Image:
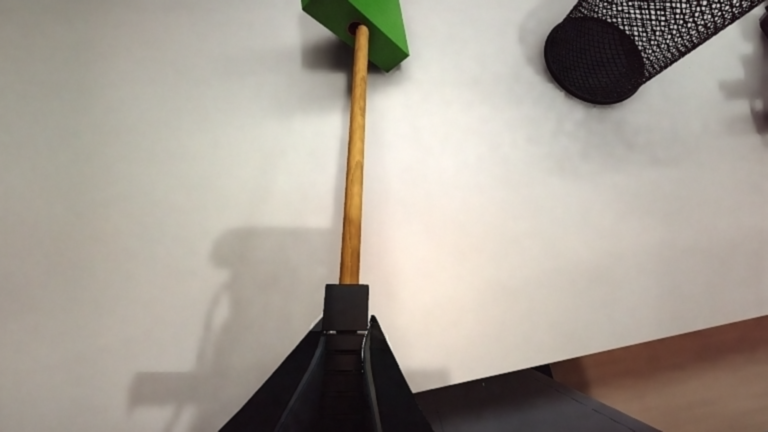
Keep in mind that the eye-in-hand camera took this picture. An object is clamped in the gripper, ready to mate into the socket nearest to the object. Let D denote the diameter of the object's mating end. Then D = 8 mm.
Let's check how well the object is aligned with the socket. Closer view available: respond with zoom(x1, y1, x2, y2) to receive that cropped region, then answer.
zoom(310, 0, 410, 100)
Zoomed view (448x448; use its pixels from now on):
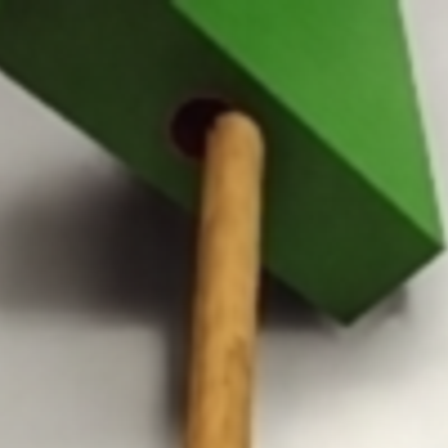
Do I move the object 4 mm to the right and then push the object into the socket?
Not yet. That move goes the wrong way. Swing the object's rear end 8 degrees to the right and 11 degrees further from the camera, pivoting on its leading end. Move the object 4 mm to the left. Then slide it straight in.
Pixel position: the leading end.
(234, 137)
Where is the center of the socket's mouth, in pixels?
(205, 129)
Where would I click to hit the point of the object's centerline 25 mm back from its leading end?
(227, 262)
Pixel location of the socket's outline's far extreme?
(210, 159)
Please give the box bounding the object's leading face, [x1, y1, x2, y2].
[205, 107, 263, 166]
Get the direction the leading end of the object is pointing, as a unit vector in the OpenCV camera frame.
[0.00, -0.93, 0.37]
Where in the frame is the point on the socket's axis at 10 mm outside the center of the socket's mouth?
(213, 189)
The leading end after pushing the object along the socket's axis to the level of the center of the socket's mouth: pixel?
(233, 128)
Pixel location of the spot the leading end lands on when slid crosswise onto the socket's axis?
(206, 138)
